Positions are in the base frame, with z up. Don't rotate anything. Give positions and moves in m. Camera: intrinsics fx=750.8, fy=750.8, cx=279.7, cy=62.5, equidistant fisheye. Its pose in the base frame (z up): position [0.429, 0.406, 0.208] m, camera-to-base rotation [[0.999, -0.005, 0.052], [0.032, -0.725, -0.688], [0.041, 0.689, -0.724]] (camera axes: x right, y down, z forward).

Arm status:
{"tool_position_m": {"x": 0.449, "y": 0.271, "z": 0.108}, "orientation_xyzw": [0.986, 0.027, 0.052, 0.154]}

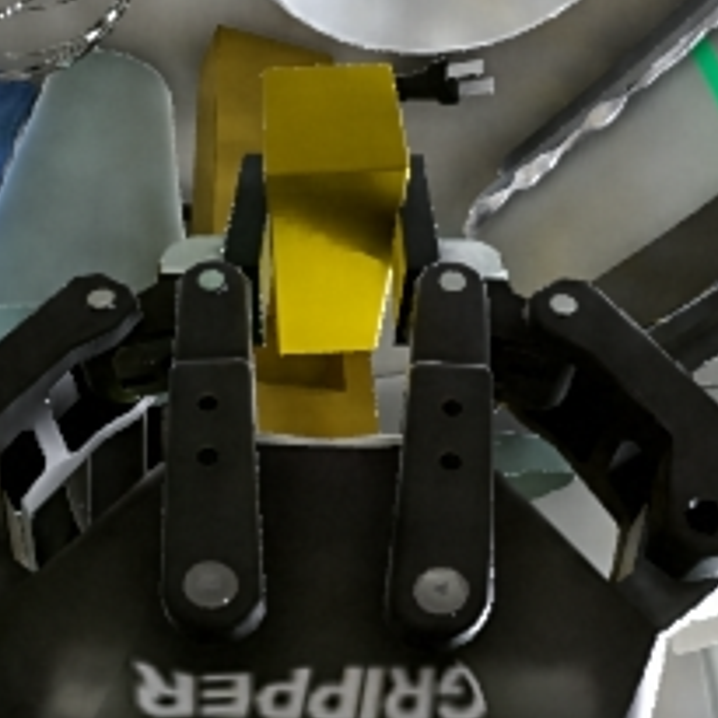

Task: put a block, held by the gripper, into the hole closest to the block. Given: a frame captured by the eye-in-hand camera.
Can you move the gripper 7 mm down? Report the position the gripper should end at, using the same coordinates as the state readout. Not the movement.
{"x": 0.449, "y": 0.271, "z": 0.101}
